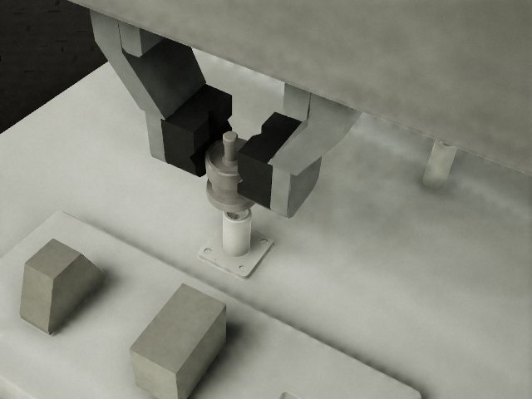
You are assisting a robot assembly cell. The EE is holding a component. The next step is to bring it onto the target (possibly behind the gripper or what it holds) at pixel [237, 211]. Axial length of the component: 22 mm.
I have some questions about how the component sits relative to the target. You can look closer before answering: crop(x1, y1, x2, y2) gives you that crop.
crop(140, 90, 310, 260)
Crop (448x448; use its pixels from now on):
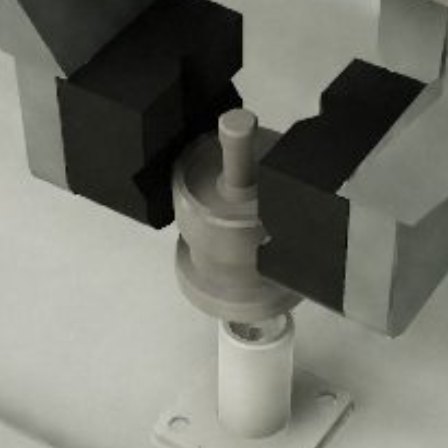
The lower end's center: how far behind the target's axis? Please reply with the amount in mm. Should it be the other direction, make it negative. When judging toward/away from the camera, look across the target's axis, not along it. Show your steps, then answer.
Lower end at (247, 269), target at (256, 320)
Gap along the axis ≈ 9.6 mm
Pushed straight on, it lands at (245, 333)
Its miss has a component of 13.4 px toward the viewer
Scale that way ≈ 6.6 px/mm
Offset = 13.4 / 6.6 = 2.0 mm
Answer: -2.0
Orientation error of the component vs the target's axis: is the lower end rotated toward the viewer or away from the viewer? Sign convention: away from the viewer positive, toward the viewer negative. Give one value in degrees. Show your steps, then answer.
If it were straight, the component would be seen about 46° from end-on
It's seen about 40° from end-on
Its tail end leans 46 - 40 = 6° toward the viewer, so its lower end points away from the viewer
Answer: 6
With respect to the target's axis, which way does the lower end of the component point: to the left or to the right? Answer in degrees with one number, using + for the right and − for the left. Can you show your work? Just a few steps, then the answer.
Lower end at (247, 269)
20 mm back along its center line: (239, 134)
If it were straight, that would be at (250, 118)
The difference has a component of 10.7 px to the left
At about 10.54 px/mm, that's 10.7 / 10.54 = 1.0 mm
Its tail end leans asin(1.0 / 20) = 3° that way, so its lower end points to the right
Answer: 3
